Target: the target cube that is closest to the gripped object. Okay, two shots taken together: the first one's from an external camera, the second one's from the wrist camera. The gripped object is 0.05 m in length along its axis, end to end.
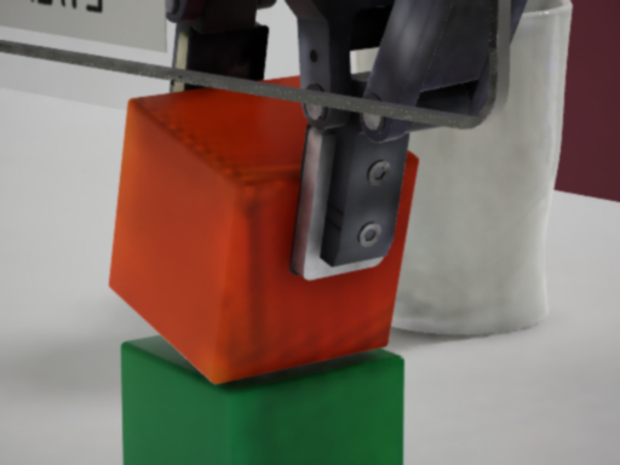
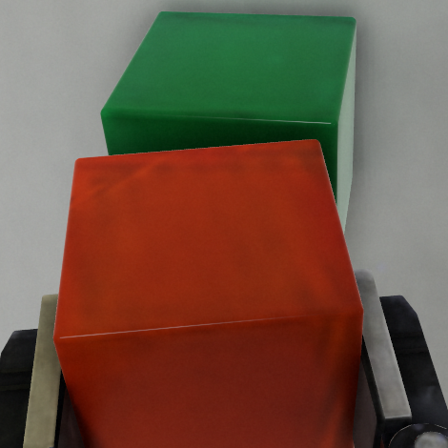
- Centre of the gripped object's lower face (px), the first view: (246, 317)
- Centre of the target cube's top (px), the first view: (260, 348)
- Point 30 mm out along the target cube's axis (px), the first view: (260, 225)
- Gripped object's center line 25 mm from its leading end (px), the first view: (259, 224)
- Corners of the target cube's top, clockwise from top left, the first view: (117, 340), (284, 308), (408, 355), (233, 392)
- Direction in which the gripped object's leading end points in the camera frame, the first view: [-0.13, 0.89, 0.44]
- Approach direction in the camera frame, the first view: [0.00, 0.97, 0.24]
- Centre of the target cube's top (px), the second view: (223, 211)
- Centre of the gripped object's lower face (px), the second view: (206, 239)
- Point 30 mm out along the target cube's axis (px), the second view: (193, 303)
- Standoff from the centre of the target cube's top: 7.4 mm
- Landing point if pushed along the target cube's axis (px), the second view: (213, 218)
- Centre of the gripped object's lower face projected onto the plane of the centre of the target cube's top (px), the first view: (247, 347)
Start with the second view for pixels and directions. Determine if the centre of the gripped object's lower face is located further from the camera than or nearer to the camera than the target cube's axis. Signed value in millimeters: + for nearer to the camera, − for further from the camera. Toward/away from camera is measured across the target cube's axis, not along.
-3.0
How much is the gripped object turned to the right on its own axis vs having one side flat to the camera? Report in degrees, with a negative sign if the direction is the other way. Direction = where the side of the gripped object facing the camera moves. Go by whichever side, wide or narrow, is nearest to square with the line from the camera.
-1
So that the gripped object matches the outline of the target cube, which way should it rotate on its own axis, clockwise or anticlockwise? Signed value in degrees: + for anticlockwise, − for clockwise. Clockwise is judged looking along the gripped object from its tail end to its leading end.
1
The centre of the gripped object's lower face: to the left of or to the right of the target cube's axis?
Left
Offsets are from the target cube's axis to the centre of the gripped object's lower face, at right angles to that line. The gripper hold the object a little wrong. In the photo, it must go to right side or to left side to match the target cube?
Right side
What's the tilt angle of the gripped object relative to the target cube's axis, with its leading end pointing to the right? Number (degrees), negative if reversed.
-14
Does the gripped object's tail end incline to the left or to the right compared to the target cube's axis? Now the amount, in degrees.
14° right
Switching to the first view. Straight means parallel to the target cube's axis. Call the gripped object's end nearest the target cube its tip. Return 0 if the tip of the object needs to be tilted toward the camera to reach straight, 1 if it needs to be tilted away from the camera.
0
